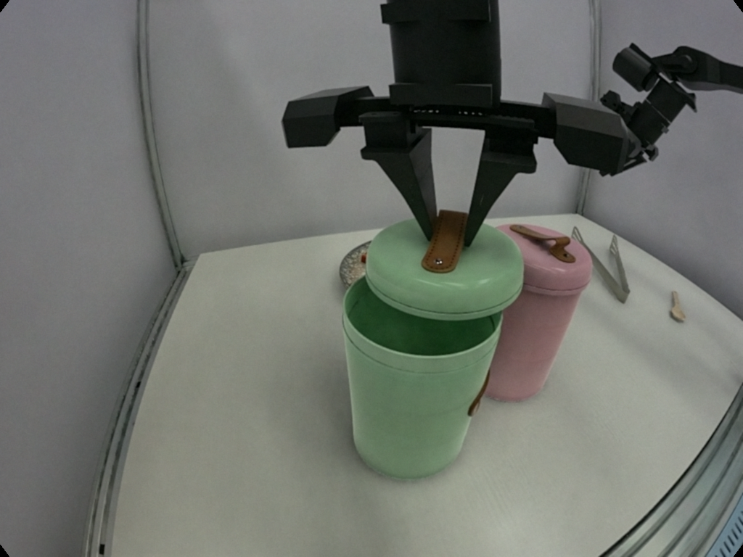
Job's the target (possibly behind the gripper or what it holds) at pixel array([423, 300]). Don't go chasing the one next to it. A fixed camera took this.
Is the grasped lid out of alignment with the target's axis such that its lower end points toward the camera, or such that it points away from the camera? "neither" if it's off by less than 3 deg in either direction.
neither
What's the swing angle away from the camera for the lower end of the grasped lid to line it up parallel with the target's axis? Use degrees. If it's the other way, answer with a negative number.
-2
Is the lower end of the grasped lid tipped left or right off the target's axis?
Right
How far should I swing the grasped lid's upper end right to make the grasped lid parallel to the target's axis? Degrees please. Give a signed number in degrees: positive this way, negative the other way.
2
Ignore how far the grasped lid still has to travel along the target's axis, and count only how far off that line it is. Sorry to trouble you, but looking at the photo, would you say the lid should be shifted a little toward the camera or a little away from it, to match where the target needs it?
toward
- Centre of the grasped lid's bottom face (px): (444,269)
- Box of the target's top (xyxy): [342, 262, 502, 357]
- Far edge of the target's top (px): (429,263)
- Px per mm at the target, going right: 1.6
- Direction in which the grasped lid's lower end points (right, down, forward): [0.06, 0.84, 0.54]
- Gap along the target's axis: 7.0 mm
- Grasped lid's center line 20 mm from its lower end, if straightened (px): (447,243)
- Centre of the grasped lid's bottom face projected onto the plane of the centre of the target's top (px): (443,278)
